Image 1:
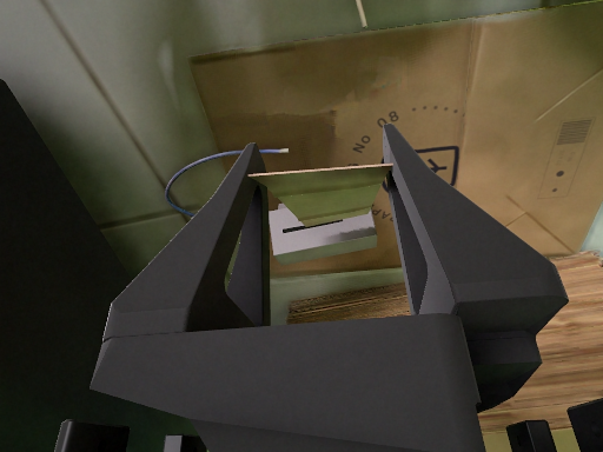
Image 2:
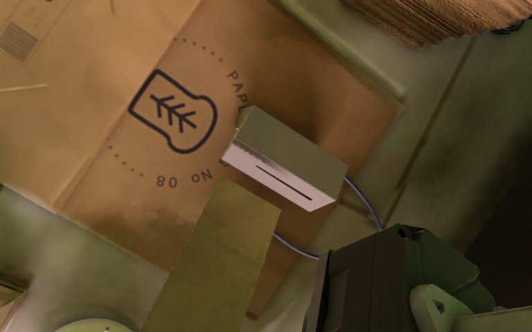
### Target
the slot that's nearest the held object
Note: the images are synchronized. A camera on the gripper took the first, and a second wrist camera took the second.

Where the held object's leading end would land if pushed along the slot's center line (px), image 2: x=265, y=165
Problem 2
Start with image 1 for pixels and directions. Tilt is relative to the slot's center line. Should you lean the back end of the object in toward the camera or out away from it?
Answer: away
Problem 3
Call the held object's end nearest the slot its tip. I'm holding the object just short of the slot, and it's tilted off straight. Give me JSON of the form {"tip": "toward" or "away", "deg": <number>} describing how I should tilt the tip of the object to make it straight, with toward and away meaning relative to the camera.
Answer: {"tip": "toward", "deg": 15}
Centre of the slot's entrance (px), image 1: x=312, y=225
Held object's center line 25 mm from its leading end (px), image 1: x=335, y=216
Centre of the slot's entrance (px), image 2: x=284, y=183
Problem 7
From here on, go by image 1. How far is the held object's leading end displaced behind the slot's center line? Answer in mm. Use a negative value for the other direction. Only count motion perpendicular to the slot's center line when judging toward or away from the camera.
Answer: -10
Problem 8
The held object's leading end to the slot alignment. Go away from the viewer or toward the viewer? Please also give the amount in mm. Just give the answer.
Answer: 10 mm away
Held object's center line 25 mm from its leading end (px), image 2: x=238, y=224
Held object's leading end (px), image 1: x=336, y=220
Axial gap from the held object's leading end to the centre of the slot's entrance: 22 mm
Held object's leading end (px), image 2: x=251, y=193
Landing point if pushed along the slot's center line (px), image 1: x=339, y=230
